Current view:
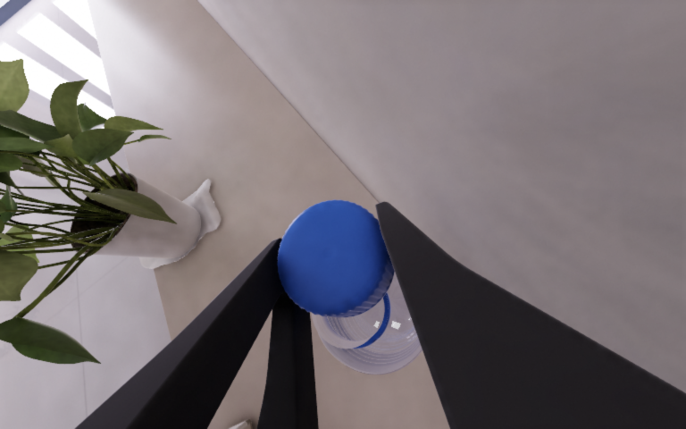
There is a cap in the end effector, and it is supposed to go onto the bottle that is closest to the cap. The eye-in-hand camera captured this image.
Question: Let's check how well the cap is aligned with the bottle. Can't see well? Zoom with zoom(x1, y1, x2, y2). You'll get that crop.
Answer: zoom(220, 140, 490, 410)
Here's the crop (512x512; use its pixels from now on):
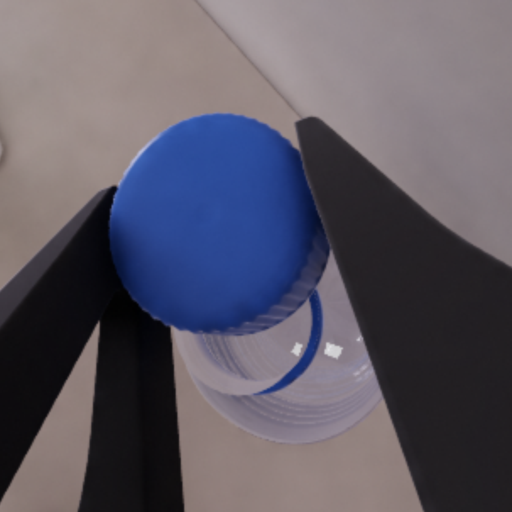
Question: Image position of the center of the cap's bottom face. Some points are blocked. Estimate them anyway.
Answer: (233, 229)
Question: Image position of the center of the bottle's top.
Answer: (236, 317)
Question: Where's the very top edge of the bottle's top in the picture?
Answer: (236, 246)
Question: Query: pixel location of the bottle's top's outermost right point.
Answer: (305, 317)
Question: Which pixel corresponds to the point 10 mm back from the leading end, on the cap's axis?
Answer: (211, 215)
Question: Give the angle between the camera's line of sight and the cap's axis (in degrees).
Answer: 20.4
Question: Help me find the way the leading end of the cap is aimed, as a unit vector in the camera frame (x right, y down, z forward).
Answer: [0.30, 0.37, 0.88]
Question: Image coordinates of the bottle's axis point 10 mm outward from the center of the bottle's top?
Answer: (220, 319)
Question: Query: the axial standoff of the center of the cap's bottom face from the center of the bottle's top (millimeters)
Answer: 19.7
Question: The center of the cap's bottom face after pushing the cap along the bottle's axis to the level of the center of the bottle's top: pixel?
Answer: (261, 244)
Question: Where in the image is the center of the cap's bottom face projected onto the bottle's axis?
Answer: (200, 322)
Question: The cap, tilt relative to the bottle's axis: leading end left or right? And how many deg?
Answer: 1.4° right
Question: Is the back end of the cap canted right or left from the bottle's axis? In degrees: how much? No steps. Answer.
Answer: 1.4° left
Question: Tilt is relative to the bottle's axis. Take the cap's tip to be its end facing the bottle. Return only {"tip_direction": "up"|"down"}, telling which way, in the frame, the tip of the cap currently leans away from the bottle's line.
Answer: {"tip_direction": "down"}
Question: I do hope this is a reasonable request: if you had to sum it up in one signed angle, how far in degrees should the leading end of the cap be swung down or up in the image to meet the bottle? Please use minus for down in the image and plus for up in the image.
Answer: +2.7°
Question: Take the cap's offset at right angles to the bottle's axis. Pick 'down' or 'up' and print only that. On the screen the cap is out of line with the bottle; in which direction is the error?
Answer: up
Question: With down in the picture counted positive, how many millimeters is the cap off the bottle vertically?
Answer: -13.2 mm
